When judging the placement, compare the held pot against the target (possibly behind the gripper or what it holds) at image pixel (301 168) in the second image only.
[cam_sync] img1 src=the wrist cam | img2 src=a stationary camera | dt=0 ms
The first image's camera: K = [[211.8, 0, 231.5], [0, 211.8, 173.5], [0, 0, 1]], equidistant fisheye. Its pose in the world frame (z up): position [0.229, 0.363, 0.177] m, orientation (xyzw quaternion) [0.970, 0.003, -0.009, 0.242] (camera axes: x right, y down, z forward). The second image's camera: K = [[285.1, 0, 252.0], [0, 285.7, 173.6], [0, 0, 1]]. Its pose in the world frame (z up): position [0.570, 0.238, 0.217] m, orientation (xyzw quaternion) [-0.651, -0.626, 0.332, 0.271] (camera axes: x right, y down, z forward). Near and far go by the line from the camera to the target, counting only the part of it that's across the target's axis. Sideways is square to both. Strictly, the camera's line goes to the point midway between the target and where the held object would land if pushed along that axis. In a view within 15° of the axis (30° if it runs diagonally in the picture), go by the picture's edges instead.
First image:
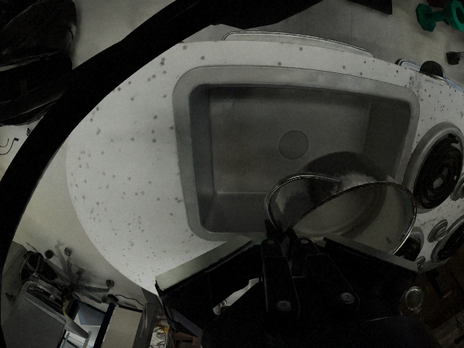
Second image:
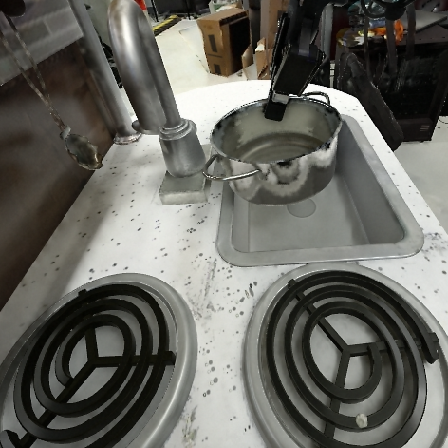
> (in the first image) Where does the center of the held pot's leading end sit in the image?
(329, 199)

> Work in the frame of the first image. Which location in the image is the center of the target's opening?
(311, 170)

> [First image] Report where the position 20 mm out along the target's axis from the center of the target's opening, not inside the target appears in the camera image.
(318, 180)

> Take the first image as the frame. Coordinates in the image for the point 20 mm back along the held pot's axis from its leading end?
(335, 213)

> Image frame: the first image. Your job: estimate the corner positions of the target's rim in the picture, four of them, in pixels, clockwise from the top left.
(187, 85), (412, 103), (376, 224), (201, 232)

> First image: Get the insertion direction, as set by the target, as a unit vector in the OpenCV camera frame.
[0.02, -0.47, 0.88]

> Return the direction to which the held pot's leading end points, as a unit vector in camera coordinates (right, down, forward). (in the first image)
[0.04, -0.54, 0.84]

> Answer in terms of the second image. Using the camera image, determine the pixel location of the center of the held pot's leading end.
(280, 172)

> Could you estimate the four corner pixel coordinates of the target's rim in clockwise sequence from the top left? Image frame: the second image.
(238, 126), (344, 117), (410, 241), (230, 253)

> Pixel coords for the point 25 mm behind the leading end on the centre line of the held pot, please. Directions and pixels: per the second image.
(277, 154)

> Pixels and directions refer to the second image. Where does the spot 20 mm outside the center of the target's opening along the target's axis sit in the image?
(301, 154)

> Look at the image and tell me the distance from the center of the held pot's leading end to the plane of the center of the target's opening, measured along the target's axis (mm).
12.9

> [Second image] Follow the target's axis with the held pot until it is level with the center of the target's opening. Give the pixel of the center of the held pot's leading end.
(280, 181)

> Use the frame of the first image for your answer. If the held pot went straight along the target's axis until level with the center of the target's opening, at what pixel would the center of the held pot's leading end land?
(325, 192)

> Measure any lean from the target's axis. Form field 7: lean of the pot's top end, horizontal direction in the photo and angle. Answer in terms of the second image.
Left, 5°

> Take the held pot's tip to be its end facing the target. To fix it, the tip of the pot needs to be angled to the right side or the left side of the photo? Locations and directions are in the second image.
It needs to be angled to the left side.

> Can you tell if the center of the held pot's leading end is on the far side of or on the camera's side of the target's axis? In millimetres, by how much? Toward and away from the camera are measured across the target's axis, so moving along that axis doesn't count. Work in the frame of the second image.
23.3 mm to the camera's side

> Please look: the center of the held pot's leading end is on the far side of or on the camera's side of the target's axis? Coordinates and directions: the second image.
camera's side

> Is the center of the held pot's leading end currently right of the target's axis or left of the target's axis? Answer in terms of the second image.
left

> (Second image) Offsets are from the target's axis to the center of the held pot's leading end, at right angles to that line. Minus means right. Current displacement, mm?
24.0 mm
